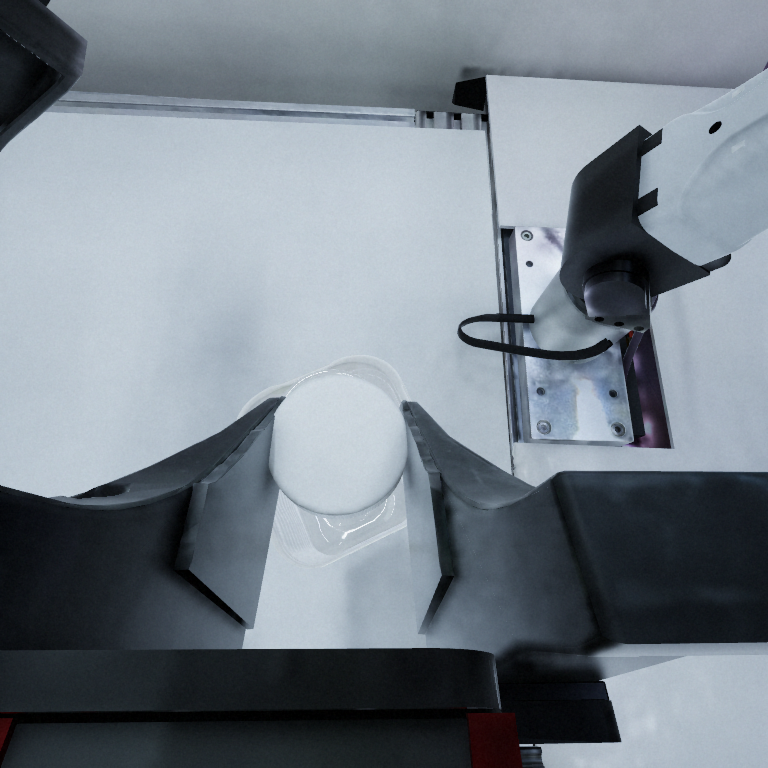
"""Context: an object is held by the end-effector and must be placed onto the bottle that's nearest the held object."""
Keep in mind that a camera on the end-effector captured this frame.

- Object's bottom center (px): (339, 450)
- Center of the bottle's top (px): (331, 420)
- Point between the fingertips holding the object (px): (342, 395)
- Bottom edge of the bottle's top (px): (328, 477)
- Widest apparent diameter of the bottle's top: 112 px
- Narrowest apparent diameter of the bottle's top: 107 px
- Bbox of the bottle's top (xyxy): [274, 368, 386, 477]
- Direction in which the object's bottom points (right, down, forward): [-0.04, 0.34, 0.94]
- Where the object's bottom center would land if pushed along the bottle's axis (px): (340, 454)
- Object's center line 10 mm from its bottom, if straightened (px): (338, 443)

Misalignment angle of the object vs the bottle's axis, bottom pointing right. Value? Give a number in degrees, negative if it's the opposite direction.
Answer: 0

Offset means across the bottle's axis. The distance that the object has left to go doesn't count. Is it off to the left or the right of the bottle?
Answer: right

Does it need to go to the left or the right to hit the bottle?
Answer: left

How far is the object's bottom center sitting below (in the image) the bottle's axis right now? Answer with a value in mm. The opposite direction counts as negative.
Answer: 10.6

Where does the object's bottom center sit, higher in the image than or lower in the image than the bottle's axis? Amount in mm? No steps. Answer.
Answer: 10.6 mm lower
